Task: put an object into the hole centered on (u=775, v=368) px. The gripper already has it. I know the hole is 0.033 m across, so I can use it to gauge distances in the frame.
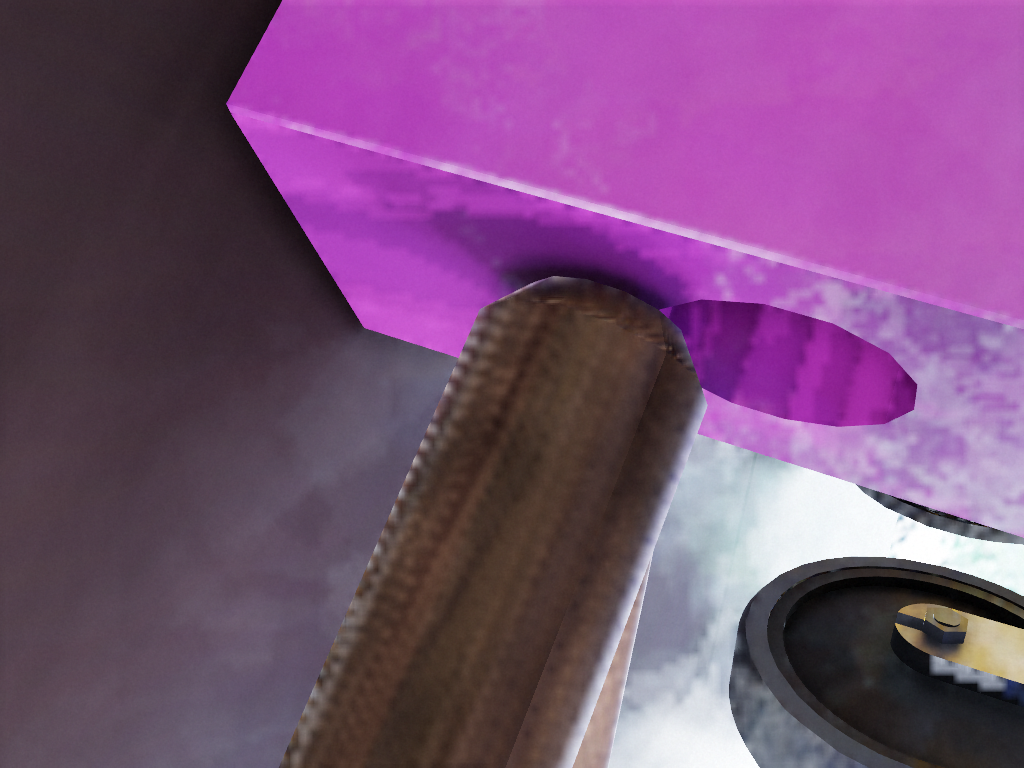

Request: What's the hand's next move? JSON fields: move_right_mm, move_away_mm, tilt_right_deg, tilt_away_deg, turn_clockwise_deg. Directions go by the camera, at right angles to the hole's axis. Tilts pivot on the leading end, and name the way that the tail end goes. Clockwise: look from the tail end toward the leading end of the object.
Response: {"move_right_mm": 20.8, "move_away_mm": 4.7, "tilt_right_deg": 2, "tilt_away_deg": 0, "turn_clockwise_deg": 0}

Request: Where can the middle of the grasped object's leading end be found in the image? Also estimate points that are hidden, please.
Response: (606, 320)

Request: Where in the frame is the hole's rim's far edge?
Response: (750, 409)

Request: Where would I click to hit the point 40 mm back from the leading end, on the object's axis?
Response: (476, 641)

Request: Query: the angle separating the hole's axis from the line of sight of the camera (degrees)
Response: 67°

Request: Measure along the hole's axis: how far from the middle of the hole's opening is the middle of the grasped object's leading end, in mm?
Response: 2.8 mm
